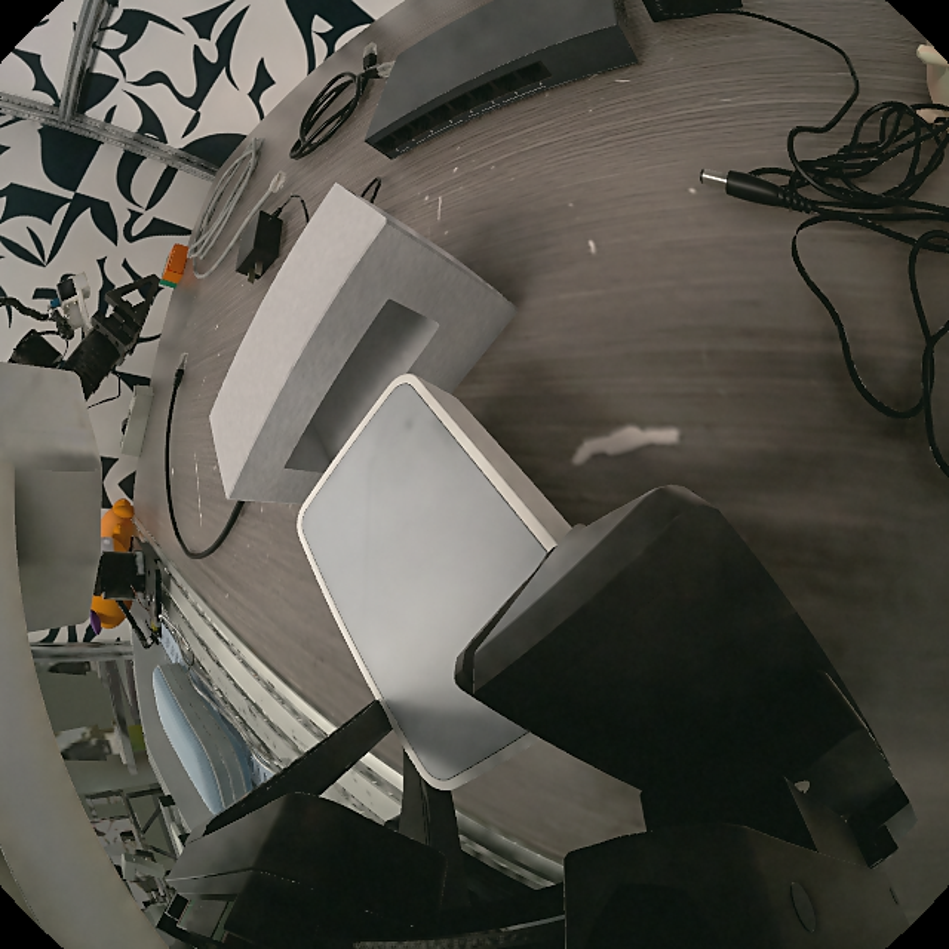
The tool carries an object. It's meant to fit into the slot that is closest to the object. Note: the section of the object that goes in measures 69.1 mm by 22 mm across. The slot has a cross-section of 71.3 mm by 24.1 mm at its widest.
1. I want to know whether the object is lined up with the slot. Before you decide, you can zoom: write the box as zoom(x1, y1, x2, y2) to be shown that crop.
zoom(70, 180, 630, 740)
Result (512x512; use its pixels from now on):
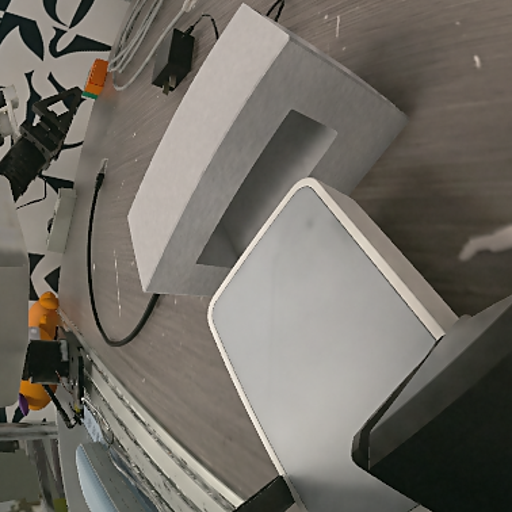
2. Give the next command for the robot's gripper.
Swing the object's back end 3.4° to the far side, pivoting on its leading end. Turn it 5.9° counterclockwise, as seen from its back end. Move the object 7.1 mm right and 11.6 mm to the near side. Then guide it straight in.
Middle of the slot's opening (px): (262, 199)
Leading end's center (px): (270, 251)
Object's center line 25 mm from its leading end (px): (298, 299)
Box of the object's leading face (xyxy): [206, 175, 339, 311]
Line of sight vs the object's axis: 48.2°
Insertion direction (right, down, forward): [-0.52, -0.71, 0.48]
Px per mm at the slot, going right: 2.7
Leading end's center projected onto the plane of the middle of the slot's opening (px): (256, 227)
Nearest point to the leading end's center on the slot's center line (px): (276, 224)
